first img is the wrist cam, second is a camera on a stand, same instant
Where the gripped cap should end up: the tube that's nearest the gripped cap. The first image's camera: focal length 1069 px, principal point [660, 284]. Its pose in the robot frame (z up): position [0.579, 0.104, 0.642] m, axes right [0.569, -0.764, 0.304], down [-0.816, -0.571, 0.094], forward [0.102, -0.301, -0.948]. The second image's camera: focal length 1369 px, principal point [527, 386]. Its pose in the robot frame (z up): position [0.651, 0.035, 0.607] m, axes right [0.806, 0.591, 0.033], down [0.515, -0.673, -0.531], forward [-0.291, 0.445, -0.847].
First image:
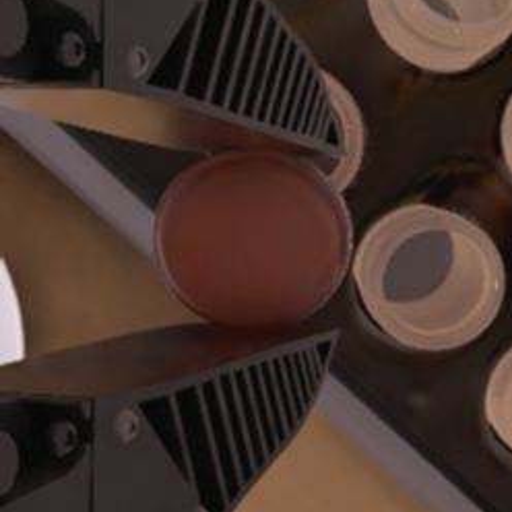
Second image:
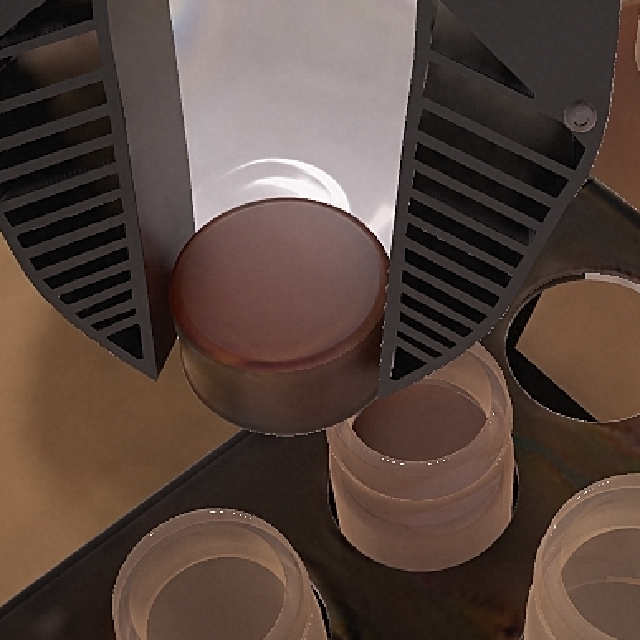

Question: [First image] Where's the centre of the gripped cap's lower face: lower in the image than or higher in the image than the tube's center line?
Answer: Lower

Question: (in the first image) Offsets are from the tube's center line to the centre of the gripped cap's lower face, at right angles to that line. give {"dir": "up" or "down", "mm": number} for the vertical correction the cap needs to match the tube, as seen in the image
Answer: {"dir": "up", "mm": 17.8}

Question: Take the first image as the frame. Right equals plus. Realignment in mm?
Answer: 4.5 mm

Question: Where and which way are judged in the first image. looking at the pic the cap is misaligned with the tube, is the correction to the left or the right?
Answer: to the right
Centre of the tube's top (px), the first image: [284, 134]
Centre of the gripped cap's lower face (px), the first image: [259, 236]
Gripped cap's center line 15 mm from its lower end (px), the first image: [253, 239]
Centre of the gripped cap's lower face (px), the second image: [291, 343]
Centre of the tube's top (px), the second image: [417, 393]
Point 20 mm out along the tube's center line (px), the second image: [412, 314]
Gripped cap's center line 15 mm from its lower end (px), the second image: [281, 279]
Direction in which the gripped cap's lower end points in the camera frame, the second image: [-0.05, 0.54, 0.84]
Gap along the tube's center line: 6.0 mm
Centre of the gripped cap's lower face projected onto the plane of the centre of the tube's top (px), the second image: [296, 366]
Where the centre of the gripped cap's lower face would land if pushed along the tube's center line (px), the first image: [261, 234]
